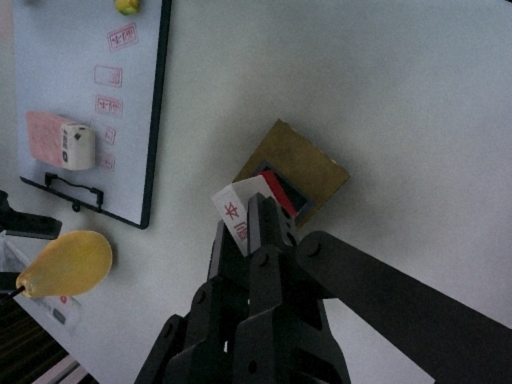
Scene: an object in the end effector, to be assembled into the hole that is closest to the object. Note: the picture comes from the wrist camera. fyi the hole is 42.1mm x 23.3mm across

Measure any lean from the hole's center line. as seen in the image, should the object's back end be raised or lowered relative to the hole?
it should be lowered.
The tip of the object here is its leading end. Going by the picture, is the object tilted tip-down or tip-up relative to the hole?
tip-down
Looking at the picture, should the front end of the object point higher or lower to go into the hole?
higher
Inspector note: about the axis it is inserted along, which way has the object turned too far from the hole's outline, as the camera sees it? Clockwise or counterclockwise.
clockwise
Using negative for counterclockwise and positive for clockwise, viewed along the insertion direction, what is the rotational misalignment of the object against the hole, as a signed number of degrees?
+19.4°
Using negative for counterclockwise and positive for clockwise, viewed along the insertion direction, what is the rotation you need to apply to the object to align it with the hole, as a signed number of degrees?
-19.4°
